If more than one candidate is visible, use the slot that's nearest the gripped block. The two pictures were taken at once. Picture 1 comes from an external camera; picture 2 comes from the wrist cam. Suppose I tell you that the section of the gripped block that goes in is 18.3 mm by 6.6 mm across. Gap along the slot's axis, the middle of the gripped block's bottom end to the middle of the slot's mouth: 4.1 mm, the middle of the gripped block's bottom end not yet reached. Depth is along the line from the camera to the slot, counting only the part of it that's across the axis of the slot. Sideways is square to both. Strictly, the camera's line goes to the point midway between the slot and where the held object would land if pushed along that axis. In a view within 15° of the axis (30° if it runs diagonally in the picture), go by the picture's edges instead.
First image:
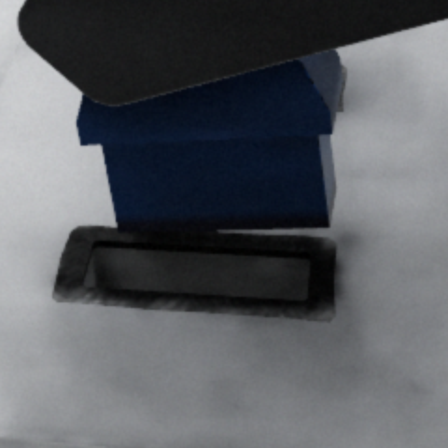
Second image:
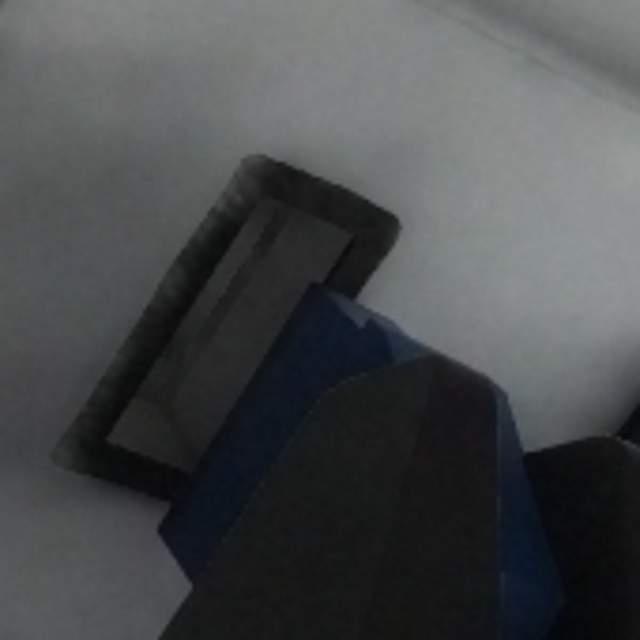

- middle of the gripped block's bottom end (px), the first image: (226, 210)
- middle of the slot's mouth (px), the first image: (195, 269)
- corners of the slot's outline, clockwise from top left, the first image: (93, 239), (312, 251), (307, 301), (79, 286)
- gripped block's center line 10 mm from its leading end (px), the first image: (211, 111)
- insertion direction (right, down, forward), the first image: [0.11, 0.87, 0.48]
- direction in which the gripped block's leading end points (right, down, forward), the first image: [0.23, 0.87, 0.44]
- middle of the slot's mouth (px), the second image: (231, 341)
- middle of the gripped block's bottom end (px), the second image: (275, 424)
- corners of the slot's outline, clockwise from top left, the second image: (263, 192), (361, 236), (200, 483), (100, 446)
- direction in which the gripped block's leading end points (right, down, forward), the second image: [-0.39, -0.27, 0.88]
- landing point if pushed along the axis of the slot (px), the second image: (256, 389)
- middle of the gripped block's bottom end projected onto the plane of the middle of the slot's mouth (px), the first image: (226, 249)
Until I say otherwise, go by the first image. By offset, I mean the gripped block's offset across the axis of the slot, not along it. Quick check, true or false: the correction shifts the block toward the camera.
True
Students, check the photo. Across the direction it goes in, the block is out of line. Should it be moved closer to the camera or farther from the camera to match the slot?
Closer
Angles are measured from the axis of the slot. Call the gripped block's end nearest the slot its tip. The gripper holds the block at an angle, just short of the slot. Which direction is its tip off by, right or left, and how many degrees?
Right, 7.1 degrees
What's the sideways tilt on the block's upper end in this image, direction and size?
Left, 7.1°
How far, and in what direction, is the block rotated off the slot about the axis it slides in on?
3.1 degrees clockwise
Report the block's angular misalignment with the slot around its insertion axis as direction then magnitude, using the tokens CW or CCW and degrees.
CW 3.1
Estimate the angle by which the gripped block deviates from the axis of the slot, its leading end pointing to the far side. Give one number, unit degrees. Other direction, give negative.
-0.8
